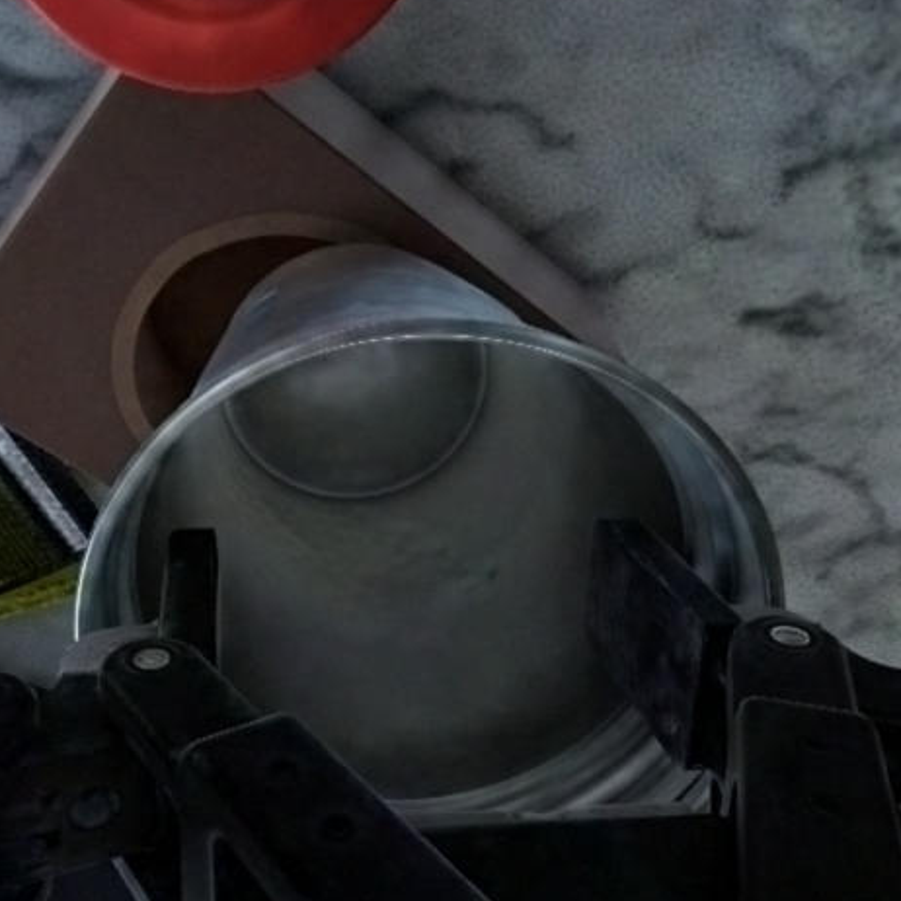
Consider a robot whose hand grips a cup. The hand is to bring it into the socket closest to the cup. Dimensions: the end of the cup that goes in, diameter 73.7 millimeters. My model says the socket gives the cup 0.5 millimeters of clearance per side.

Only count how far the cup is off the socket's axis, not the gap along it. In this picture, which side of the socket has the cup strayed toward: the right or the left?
It has strayed toward the right.

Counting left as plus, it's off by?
-17.9 mm

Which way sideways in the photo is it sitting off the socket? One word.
right

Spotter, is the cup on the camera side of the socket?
Yes

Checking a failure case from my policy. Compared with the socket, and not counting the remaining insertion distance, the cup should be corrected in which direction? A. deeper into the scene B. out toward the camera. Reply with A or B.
A

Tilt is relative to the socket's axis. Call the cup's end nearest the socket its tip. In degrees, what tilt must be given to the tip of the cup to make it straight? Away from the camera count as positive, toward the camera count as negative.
-11°

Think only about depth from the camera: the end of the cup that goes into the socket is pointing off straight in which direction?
Away from the camera

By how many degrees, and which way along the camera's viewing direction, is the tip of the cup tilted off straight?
11° away from the camera
